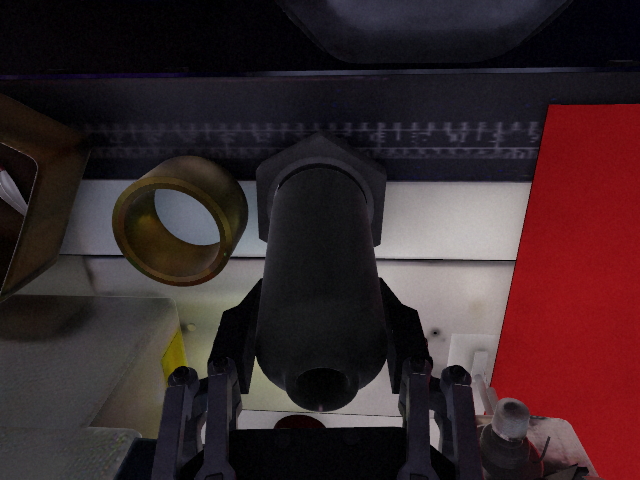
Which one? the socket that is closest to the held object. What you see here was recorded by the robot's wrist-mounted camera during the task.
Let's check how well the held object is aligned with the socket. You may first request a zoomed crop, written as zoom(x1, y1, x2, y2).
zoom(100, 100, 480, 480)
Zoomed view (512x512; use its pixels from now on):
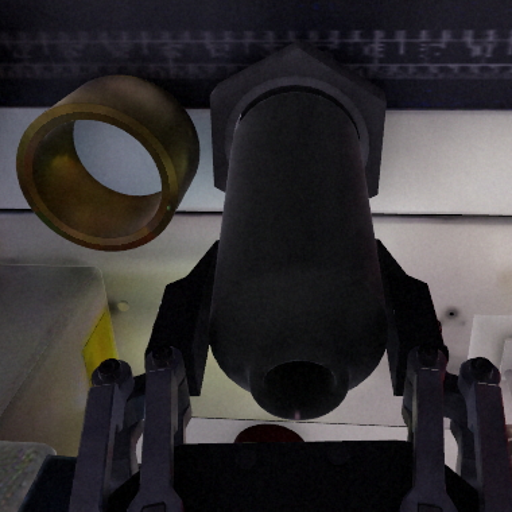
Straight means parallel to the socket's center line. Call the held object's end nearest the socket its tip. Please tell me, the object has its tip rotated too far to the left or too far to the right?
Too far to the left.
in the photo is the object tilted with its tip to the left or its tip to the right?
left
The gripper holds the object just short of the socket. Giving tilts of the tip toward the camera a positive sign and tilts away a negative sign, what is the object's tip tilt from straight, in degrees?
+3°
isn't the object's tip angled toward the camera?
yes
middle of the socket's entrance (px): [296, 147]
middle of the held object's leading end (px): [295, 150]
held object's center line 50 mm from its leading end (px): [296, 204]
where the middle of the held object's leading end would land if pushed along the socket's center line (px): [296, 148]
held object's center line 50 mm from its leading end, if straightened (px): [286, 198]
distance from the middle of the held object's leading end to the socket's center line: 0.5 mm
